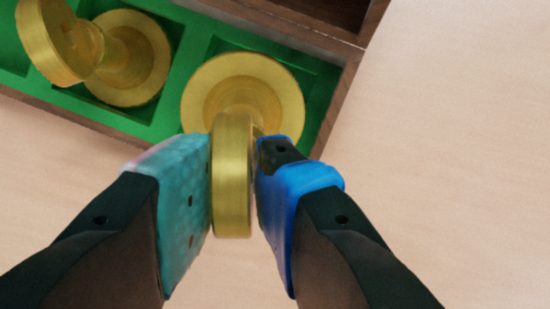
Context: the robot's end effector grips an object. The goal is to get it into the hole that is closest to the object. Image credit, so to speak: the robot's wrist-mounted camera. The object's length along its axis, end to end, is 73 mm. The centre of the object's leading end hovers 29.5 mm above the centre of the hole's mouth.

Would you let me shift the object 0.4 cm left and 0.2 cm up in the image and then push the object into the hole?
No. Tilt the object's rear end 6° left and 14° up in the image, pivoting on its leading end. Then make that move, and push it straight in.
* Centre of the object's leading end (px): (243, 110)
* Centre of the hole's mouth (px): (245, 106)
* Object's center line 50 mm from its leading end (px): (235, 161)
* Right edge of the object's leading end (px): (303, 108)
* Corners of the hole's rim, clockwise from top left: (212, 33), (317, 73), (276, 178), (174, 137)
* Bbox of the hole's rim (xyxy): [174, 33, 317, 178]
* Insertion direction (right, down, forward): [0.08, -0.08, 0.99]
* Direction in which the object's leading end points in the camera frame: [-0.02, -0.33, 0.95]
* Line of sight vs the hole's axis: 8°
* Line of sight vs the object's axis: 14°
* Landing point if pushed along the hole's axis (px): (254, 110)
